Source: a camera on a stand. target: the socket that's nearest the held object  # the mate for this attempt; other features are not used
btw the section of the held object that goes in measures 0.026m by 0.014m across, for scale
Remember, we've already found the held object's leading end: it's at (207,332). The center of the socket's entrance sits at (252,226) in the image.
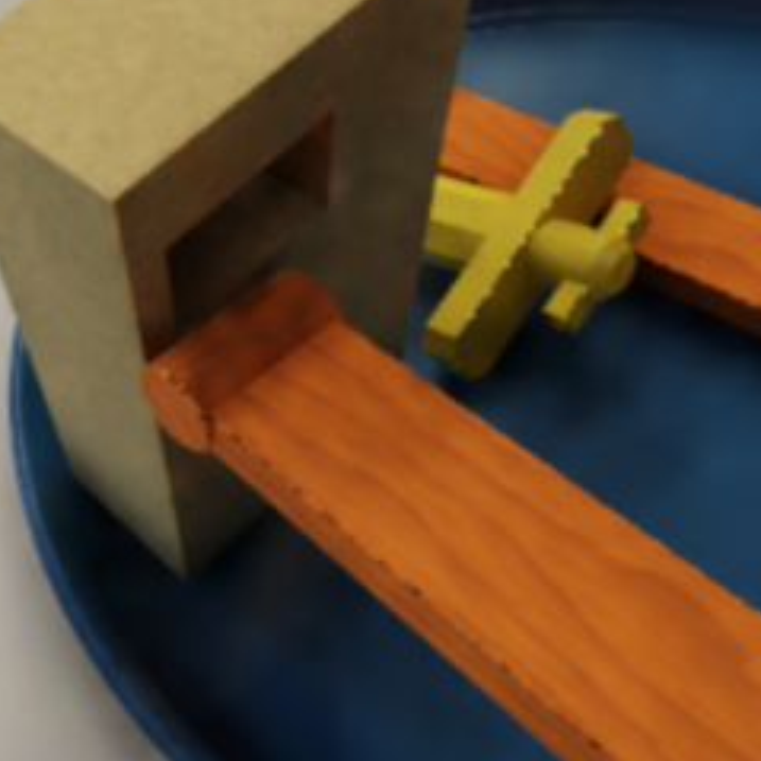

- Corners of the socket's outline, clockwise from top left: (164,249), (334,109), (328,206), (177,335)
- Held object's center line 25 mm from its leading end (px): (343,439)
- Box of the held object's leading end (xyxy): [137, 265, 274, 398]
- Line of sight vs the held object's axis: 62°
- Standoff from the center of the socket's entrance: 2.2 mm
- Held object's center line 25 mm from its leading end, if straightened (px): (348,437)
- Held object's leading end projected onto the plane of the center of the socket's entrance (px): (196,323)
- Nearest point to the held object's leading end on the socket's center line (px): (265,234)
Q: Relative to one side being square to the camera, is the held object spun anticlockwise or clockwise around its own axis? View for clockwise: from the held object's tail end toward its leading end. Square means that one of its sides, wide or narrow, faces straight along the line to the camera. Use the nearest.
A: Clockwise
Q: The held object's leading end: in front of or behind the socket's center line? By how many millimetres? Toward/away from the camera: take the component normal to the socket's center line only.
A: Behind, 4.0 mm
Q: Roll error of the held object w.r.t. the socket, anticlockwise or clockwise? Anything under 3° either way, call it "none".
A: Clockwise
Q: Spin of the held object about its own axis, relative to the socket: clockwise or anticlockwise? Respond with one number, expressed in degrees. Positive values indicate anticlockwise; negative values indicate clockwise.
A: -6
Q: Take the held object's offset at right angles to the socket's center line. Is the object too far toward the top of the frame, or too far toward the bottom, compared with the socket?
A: Too far toward the bottom
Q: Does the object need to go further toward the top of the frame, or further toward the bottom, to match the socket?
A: Further toward the top
